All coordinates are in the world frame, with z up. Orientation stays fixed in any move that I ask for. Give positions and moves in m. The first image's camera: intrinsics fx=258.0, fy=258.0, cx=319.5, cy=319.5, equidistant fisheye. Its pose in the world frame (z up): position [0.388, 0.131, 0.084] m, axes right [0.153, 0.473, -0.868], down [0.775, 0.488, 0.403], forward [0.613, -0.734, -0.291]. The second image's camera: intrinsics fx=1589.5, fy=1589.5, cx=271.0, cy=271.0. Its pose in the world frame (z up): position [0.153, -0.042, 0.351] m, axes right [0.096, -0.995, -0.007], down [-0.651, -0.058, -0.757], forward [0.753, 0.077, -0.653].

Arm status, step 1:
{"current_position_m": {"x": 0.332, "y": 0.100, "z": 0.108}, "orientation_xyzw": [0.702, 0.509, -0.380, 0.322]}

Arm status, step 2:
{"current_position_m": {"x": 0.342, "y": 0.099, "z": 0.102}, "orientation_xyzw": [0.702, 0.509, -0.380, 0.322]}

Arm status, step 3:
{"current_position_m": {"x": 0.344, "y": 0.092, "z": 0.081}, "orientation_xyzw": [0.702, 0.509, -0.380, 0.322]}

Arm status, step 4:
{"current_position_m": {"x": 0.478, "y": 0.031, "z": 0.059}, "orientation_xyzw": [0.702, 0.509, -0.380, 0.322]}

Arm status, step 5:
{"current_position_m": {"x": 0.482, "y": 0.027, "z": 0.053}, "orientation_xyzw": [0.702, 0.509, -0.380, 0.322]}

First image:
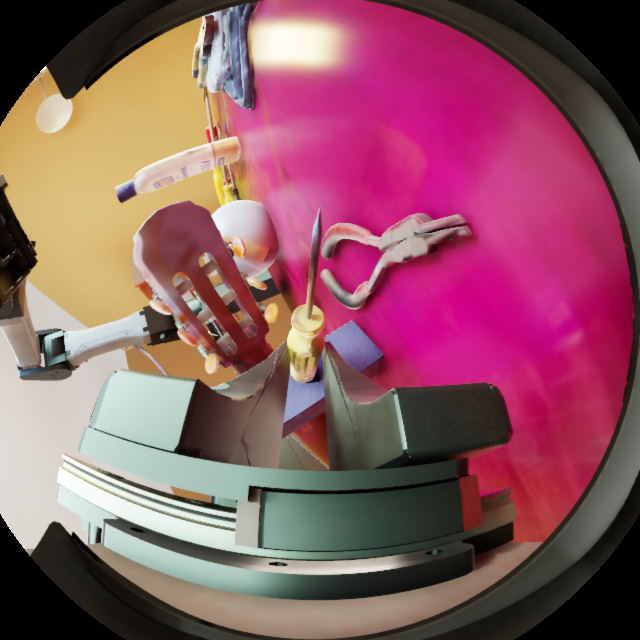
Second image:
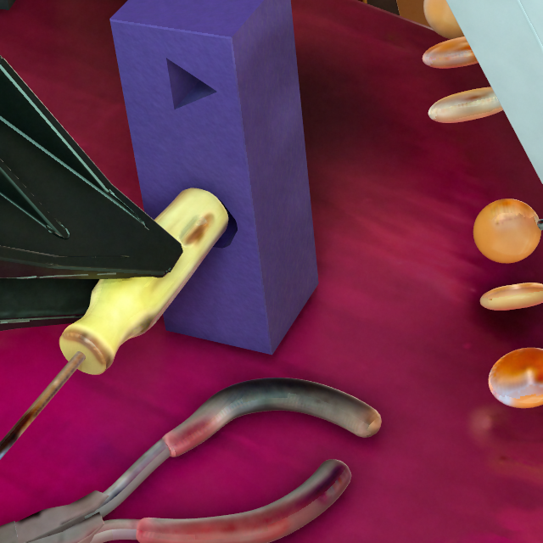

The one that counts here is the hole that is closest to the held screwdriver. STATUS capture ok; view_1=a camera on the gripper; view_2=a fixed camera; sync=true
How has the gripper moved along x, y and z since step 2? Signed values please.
{"x": 0.140, "y": -0.072, "z": -0.049}

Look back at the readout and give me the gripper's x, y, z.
{"x": 0.482, "y": 0.027, "z": 0.053}
